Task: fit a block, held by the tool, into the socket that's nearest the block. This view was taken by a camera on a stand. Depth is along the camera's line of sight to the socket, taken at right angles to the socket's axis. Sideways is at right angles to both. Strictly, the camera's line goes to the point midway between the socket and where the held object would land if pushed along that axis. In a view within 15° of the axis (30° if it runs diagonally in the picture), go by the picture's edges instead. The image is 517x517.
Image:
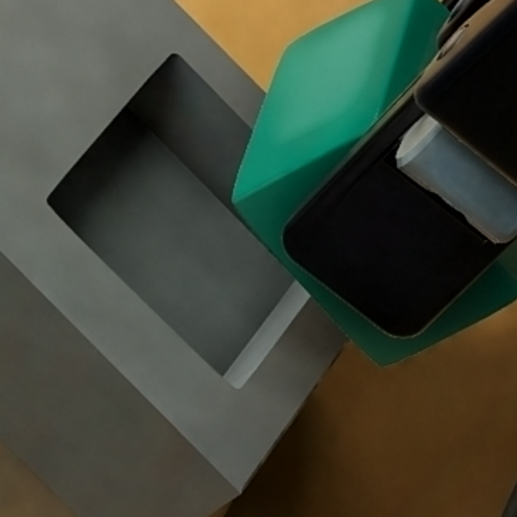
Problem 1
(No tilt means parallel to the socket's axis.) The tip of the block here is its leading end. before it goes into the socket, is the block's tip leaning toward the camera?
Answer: yes
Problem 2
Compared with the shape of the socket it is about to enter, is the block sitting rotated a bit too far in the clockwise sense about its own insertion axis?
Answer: No
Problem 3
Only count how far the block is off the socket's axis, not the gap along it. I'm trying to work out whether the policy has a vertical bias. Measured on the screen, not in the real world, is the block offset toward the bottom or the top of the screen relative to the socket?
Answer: Bottom
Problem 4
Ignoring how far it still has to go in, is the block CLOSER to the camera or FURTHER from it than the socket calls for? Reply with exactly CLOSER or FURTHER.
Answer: FURTHER
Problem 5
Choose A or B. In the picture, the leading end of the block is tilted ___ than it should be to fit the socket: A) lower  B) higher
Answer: B
